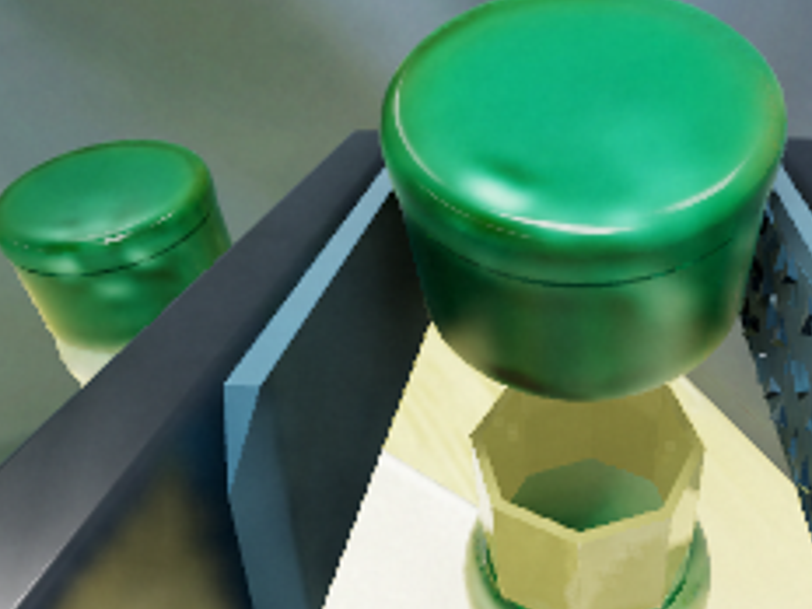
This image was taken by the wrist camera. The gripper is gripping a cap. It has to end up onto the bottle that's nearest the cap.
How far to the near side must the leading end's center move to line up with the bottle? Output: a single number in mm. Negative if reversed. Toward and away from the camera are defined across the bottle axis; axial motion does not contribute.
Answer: 3.8
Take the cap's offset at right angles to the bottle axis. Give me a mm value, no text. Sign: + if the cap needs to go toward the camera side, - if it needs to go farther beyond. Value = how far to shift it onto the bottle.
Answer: 3.8
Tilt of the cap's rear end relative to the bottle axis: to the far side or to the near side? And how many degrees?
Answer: Near side, 11°
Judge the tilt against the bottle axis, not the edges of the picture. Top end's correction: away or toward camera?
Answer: away
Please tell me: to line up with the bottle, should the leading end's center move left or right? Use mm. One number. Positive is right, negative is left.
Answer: 0.2
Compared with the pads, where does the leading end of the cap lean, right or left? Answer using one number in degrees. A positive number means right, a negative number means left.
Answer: 1
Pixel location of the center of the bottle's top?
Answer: (586, 441)
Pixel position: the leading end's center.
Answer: (583, 266)
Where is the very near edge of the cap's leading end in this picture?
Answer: (584, 404)
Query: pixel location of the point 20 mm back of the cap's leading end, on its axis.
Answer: (582, 118)
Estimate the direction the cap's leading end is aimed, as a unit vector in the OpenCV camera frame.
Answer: [0.02, 0.62, 0.79]
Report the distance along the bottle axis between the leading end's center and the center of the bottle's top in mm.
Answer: 24.4 mm
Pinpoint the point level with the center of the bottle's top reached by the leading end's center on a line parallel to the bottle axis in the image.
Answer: (584, 417)
